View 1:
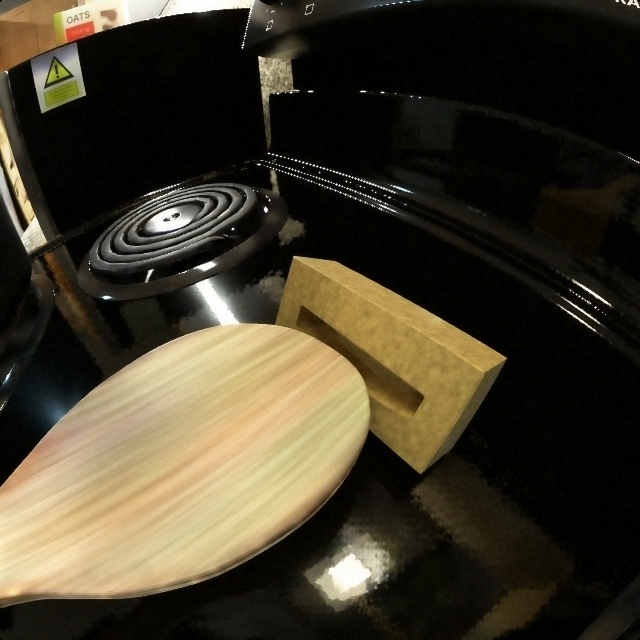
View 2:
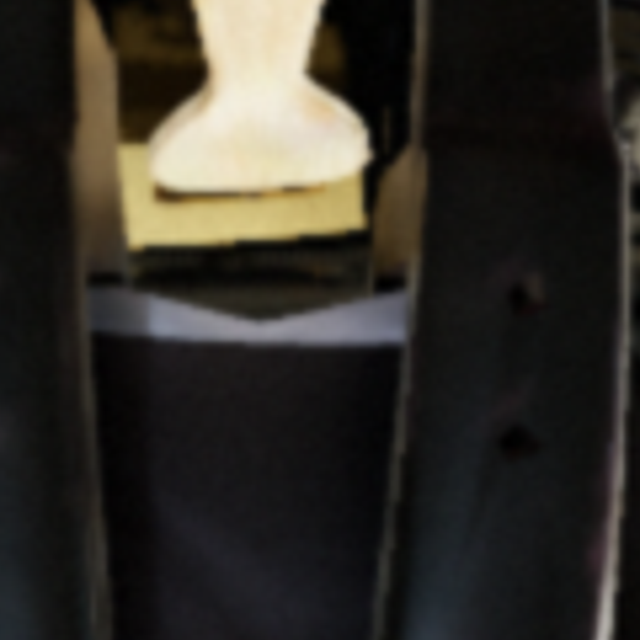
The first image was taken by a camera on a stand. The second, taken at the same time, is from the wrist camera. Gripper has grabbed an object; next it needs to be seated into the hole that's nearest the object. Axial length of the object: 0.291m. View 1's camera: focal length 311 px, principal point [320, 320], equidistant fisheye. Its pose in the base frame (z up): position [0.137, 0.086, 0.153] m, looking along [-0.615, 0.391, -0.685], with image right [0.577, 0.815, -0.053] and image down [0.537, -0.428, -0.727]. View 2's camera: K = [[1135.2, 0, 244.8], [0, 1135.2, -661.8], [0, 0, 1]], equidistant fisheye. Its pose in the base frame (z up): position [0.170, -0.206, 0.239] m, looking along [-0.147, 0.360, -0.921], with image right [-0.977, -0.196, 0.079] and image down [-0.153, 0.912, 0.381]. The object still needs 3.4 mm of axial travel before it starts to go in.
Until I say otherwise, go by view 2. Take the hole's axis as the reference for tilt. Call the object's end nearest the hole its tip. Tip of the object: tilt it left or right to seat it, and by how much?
Left by 12°

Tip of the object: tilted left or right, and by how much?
Right by 12°

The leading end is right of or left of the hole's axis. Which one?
right

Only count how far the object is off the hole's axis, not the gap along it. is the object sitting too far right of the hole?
yes

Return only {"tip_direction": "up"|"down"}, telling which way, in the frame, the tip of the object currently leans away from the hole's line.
{"tip_direction": "down"}

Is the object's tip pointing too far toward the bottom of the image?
Yes

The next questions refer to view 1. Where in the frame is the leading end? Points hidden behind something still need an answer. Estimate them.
[328, 350]

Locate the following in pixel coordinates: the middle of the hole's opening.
[347, 359]

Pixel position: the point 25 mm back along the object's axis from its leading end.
[263, 392]

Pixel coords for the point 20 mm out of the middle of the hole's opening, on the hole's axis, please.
[293, 369]

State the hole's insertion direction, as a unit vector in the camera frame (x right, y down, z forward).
[0.73, -0.04, 0.68]

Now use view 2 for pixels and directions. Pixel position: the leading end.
[259, 183]

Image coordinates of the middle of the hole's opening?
[239, 183]

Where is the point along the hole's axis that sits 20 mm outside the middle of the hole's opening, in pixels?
[252, 187]

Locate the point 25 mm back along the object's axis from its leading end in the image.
[258, 167]

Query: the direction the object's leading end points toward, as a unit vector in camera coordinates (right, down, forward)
[0.01, 0.81, 0.59]

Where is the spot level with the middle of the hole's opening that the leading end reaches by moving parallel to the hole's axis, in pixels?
[256, 182]

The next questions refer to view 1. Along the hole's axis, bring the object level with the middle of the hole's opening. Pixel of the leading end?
[336, 349]
